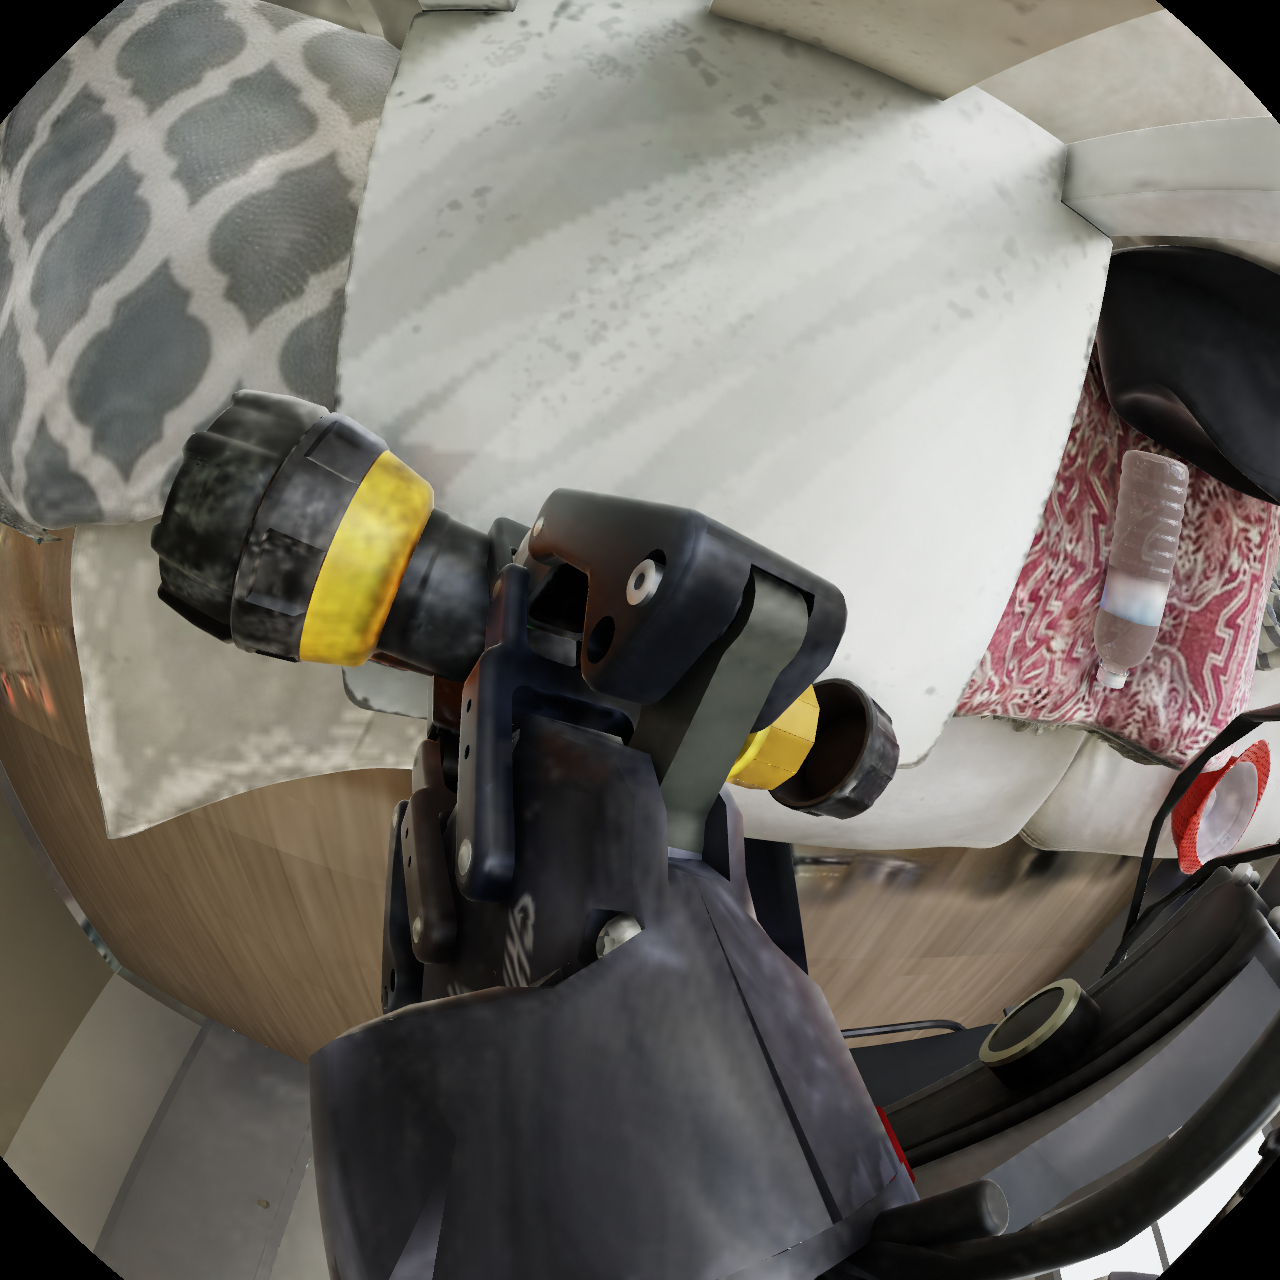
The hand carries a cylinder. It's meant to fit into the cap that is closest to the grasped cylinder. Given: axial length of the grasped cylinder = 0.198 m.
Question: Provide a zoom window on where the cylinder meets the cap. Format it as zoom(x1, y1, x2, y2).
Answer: zoom(340, 230, 1090, 980)
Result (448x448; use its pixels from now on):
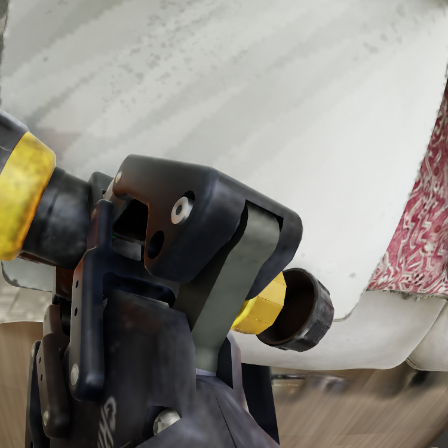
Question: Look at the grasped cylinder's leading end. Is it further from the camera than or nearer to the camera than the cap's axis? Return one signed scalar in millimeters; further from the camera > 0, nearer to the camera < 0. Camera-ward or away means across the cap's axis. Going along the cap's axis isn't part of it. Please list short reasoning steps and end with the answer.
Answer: Leading end at (258, 298), cap at (282, 305)
Gap along the axis ≈ 13.6 mm
Pushed straight in, it lands at (272, 306)
Its miss has a component of 8.1 px further from the camera
Scale that way ≈ 1.07 px/mm
Offset = 8.1 / 1.07 = 7.6 mm
So: 7.6
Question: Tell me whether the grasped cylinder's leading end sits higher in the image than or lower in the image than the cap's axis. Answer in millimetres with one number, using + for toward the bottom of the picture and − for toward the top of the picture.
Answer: 4.3
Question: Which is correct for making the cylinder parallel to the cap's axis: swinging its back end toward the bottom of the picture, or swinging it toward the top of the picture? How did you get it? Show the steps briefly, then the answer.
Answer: Leading end at (258, 298)
50 mm back along its center line: (190, 271)
If it were straight, that would be at (195, 261)
The difference has a component of 11.5 px toward the bottom of the picture
At about 1.87 px/mm, that's 11.5 / 1.87 = 6.1 mm
Its back end leans asin(6.1 / 50) = 7° that way, so its leading end points toward the top of the picture
So: up
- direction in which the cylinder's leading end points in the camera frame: [0.84, 0.36, 0.41]
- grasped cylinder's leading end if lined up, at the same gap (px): (268, 296)
